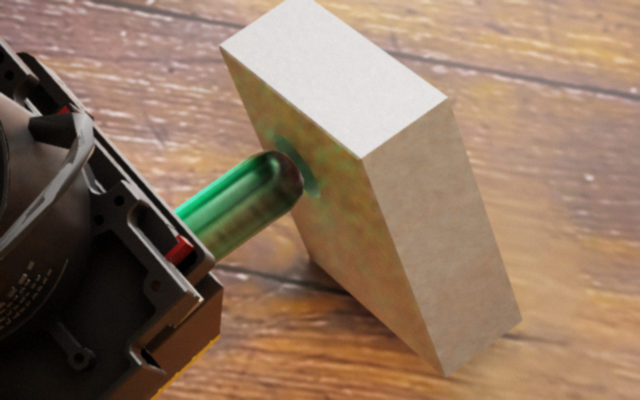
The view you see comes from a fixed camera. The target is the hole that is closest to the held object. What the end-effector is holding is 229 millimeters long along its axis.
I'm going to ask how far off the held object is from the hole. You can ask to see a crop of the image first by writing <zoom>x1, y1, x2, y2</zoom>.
<zoom>170, 70, 380, 280</zoom>
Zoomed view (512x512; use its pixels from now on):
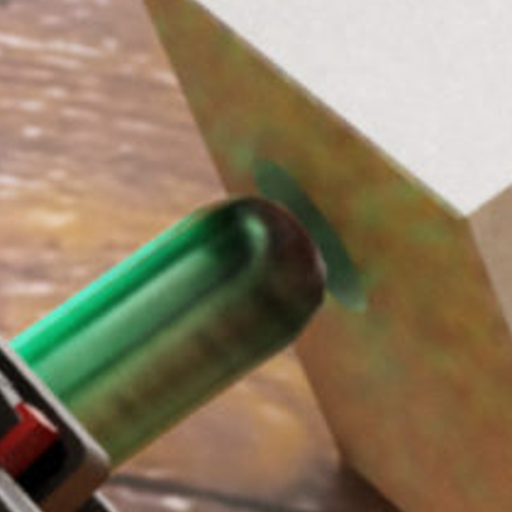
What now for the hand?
It's lined up and straight, so guide it straight in.
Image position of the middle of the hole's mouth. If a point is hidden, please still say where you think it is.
(309, 234)
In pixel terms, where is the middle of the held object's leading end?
(301, 235)
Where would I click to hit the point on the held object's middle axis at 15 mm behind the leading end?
(196, 311)
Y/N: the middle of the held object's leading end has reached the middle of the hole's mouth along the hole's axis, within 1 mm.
Yes
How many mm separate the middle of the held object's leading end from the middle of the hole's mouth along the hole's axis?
1 mm
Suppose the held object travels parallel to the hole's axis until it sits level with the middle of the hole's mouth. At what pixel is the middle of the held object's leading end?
(305, 232)
